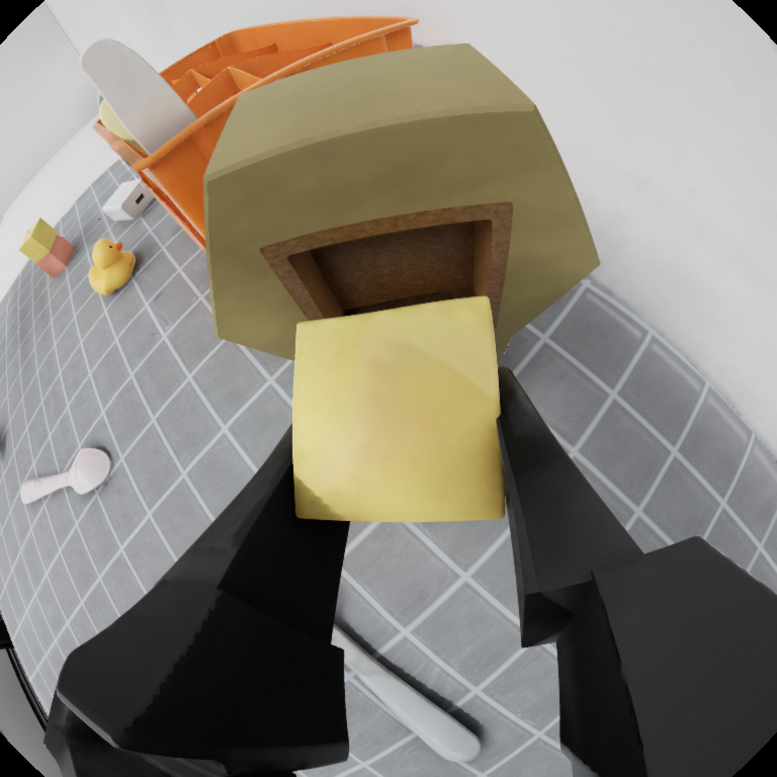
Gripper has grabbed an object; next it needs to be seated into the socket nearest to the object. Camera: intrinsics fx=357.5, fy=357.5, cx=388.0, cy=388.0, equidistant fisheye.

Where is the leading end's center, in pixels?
(410, 338)
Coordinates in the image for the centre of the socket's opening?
(404, 293)
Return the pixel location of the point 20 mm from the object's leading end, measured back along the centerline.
(415, 434)
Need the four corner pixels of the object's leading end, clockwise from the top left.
(295, 321), (492, 292), (492, 353), (362, 367)
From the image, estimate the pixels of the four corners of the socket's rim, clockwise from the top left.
(285, 256), (497, 214), (483, 323), (344, 349)
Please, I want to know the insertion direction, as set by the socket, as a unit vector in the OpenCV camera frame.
[-0.12, -0.93, 0.35]
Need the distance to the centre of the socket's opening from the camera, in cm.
8.1 cm
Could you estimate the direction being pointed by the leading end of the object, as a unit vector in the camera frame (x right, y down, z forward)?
[-0.03, -0.98, 0.20]
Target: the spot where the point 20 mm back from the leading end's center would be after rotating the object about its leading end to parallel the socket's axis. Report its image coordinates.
(426, 431)
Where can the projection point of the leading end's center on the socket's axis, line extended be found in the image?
(412, 337)
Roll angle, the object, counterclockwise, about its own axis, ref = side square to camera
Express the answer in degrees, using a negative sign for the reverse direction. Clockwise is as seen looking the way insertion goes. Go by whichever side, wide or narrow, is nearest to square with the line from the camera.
12
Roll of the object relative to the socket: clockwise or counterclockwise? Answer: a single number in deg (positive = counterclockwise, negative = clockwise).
7
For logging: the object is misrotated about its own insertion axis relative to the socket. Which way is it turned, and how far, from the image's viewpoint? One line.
counterclockwise 7 degrees
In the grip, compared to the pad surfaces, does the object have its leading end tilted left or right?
right
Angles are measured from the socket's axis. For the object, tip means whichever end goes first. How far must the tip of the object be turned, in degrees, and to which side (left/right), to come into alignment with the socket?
6 degrees, left
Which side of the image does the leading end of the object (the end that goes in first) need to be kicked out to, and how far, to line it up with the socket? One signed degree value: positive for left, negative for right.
6°
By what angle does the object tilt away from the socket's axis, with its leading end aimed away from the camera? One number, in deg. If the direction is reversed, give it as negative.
-8
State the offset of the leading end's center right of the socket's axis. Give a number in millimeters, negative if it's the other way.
-0.5
